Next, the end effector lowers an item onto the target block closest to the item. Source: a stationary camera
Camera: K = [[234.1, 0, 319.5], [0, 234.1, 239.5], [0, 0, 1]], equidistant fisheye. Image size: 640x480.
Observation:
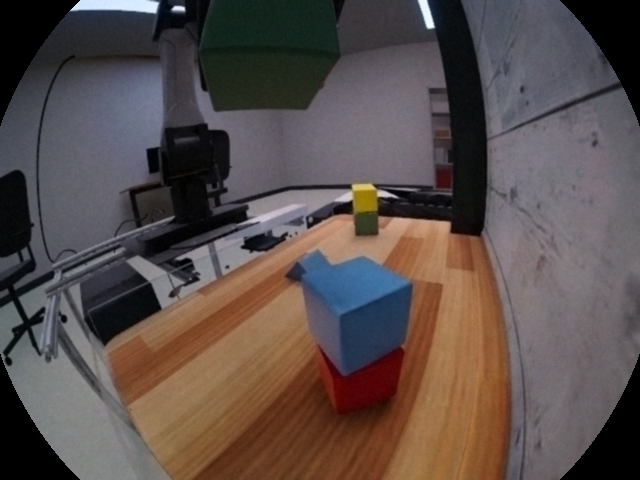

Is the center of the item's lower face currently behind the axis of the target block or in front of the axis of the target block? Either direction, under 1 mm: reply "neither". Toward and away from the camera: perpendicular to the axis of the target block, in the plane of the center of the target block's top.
in front
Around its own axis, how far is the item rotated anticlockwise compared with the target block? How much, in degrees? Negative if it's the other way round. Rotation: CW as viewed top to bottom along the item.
-8
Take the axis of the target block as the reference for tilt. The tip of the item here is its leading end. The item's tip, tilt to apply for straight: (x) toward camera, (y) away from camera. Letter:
y
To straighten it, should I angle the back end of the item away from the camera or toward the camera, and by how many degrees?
Toward the camera, 13 degrees
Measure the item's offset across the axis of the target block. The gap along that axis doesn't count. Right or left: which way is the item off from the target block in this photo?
It's off to the left.
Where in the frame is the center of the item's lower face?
[265, 86]
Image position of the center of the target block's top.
[354, 278]
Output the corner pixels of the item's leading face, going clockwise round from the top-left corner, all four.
[196, 53], [343, 57], [308, 111], [213, 113]
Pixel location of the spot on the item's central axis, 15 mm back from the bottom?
[266, 43]
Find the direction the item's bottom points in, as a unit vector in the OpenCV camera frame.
[0.07, 0.99, 0.11]
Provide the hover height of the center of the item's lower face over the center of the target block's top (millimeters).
60
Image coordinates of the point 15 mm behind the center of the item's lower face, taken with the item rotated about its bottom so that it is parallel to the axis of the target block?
[262, 37]
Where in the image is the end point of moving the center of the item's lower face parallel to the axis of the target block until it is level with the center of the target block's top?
[294, 304]
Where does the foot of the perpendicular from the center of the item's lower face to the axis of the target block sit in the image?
[341, 92]
